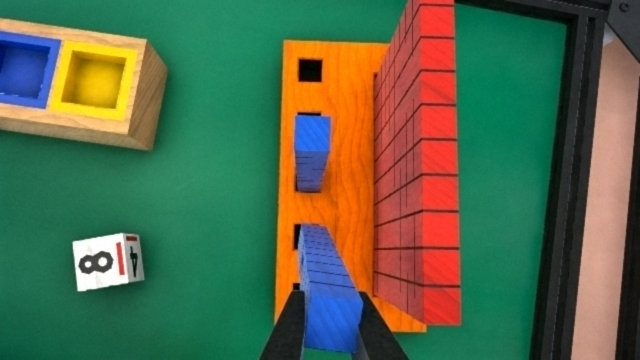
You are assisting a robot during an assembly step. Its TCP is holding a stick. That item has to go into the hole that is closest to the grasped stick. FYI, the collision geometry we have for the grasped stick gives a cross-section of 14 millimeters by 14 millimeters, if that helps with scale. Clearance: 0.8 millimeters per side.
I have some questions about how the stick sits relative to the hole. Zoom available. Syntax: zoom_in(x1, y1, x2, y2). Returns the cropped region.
zoom_in(270, 190, 370, 290)
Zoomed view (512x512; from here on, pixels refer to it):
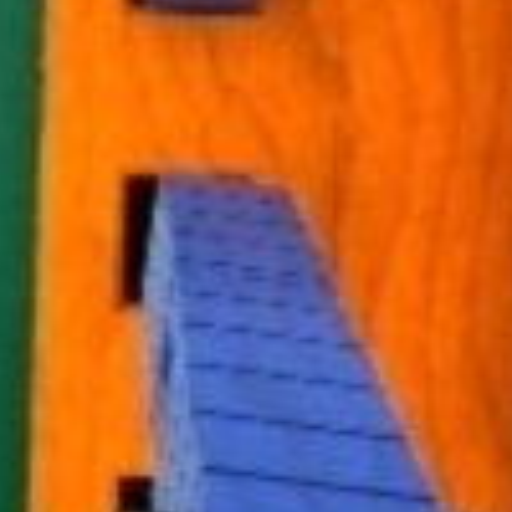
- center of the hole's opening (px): (187, 239)
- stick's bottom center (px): (216, 242)
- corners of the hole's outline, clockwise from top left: (121, 169), (256, 172), (253, 308), (117, 306)
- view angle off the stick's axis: 10°
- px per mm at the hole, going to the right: 8.3
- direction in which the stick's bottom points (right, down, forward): [-0.06, -0.04, 1.00]
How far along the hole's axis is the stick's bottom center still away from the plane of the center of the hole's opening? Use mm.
Unclear from nearly end-on: roughly 16 to 47 mm. A look from the side would help.
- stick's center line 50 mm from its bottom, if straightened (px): (226, 225)
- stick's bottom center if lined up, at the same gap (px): (189, 230)
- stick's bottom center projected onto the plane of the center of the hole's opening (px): (211, 249)
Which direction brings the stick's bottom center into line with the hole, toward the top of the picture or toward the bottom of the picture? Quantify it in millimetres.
up, 1 mm
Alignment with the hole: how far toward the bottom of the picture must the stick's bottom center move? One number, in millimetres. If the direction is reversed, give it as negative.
-1
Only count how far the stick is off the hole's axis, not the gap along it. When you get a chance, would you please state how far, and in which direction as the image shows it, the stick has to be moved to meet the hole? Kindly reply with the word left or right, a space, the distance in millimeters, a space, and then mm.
left 3 mm
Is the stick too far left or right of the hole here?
right
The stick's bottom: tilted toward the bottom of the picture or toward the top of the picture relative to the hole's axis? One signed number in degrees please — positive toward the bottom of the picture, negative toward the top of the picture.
-11
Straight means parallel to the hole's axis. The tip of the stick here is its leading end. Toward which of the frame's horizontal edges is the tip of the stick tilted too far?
Toward the top edge
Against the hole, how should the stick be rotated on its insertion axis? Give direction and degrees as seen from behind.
Anticlockwise 7°
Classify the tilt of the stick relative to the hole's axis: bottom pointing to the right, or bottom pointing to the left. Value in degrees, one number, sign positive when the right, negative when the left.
-1
